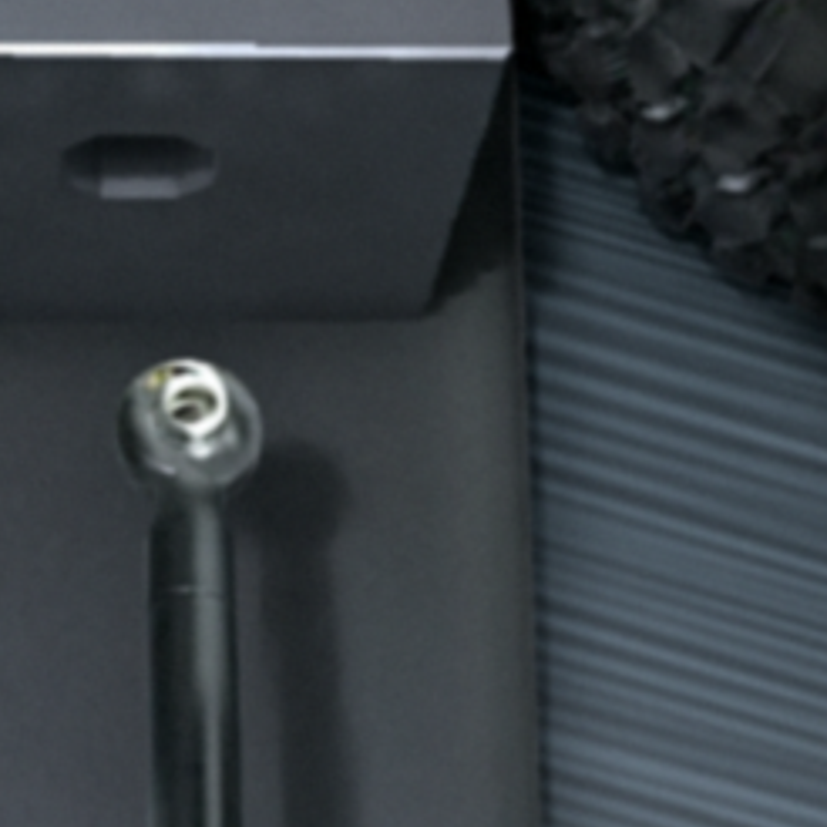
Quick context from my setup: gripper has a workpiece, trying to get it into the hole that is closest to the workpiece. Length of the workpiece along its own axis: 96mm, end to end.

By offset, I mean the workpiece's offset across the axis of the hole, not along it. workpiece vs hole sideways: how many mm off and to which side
3 mm, right
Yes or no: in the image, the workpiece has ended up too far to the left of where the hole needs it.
No
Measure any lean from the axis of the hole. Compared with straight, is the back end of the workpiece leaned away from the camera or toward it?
Toward the camera
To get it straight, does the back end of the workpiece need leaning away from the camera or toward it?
Away from the camera
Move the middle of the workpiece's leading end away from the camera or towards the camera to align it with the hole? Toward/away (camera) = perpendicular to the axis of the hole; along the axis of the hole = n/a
Away
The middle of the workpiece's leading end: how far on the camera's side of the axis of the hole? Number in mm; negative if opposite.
5
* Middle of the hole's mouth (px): (138, 167)
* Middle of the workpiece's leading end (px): (186, 372)
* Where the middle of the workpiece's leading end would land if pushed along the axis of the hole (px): (179, 129)
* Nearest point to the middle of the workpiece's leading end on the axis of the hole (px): (143, 402)
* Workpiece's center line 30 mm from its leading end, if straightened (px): (198, 811)
